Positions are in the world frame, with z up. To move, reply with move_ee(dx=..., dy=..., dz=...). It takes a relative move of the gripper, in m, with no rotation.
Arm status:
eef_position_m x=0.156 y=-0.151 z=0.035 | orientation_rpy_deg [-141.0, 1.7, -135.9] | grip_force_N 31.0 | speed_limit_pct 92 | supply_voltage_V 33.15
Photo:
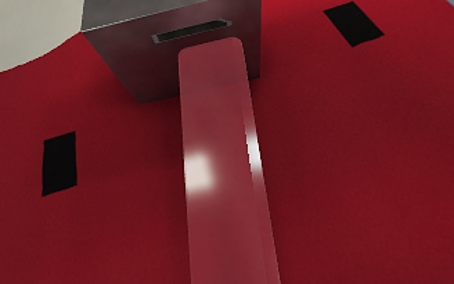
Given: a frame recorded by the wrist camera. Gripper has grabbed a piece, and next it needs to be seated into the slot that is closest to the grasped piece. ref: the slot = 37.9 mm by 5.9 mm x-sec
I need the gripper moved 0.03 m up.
move_ee(dx=0.000, dy=0.000, dz=0.030)
